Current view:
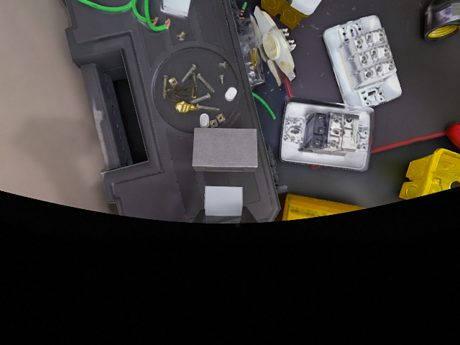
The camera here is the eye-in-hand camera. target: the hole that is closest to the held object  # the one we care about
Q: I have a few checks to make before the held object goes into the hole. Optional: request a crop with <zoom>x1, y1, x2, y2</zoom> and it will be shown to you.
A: <zoom>170, 150, 270, 250</zoom>
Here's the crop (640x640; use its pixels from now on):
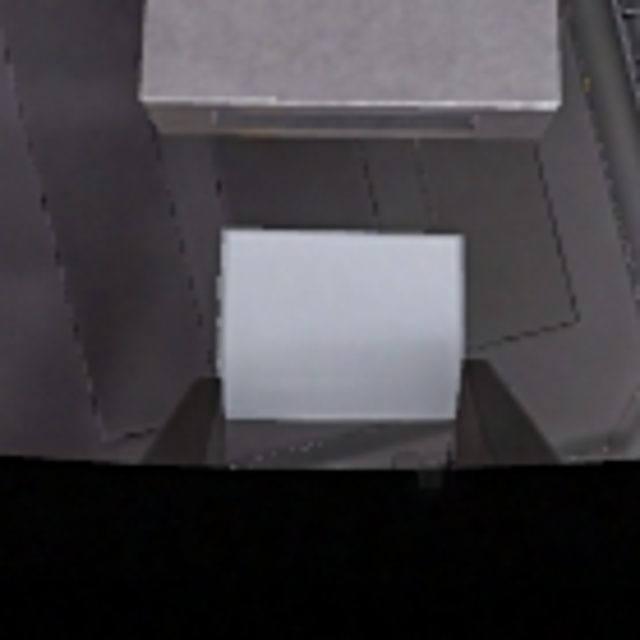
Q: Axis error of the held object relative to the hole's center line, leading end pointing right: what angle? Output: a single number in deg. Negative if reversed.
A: -1
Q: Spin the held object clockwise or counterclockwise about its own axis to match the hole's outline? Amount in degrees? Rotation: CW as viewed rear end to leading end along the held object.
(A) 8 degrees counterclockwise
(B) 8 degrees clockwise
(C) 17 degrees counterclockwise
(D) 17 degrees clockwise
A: A
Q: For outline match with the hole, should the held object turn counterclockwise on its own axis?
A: yes
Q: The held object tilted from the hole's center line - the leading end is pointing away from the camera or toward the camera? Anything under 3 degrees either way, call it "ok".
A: ok
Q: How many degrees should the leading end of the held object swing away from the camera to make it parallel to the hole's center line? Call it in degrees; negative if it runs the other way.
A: 0
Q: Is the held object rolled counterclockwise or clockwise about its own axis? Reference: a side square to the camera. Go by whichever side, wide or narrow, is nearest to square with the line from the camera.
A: clockwise
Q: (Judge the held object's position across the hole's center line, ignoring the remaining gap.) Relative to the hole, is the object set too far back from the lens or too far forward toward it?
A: Too far forward toward the lens, 4 mm.
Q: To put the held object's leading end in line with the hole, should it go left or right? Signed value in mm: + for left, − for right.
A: 0
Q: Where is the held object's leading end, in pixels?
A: [343, 234]
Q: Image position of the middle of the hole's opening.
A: [344, 121]
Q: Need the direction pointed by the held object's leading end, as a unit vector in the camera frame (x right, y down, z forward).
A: [0.00, -0.96, 0.26]
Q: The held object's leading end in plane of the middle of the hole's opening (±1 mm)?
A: no
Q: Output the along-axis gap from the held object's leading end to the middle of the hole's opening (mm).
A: 15 mm
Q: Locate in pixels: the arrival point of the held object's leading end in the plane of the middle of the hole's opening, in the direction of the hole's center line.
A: [344, 111]
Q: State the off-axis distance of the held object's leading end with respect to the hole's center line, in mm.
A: 4 mm
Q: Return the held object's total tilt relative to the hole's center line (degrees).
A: 1 degree
